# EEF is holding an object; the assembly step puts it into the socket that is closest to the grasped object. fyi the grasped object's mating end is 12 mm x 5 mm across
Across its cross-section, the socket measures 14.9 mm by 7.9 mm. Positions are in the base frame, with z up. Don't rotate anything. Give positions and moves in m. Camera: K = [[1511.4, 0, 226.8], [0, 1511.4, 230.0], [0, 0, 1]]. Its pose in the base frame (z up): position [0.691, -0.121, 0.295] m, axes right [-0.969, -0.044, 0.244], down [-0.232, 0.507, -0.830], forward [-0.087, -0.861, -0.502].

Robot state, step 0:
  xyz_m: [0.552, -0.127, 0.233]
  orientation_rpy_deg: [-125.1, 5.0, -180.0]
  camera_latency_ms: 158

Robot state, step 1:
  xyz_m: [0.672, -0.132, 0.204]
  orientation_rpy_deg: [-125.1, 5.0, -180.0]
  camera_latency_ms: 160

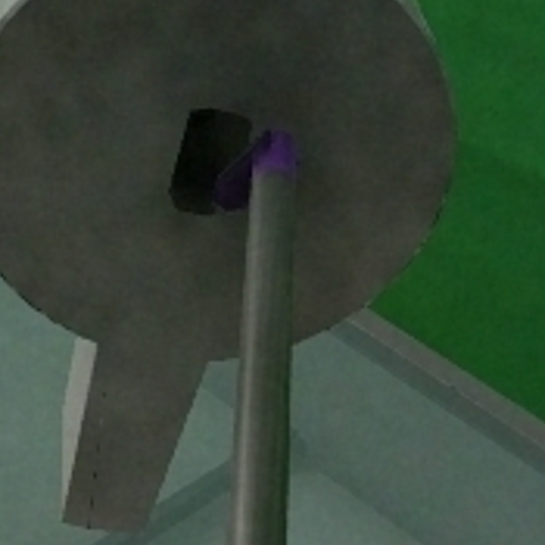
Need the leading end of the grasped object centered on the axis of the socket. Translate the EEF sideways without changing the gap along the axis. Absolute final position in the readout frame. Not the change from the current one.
[0.677, -0.131, 0.202]
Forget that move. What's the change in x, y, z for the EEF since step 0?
[0.120, -0.005, -0.029]
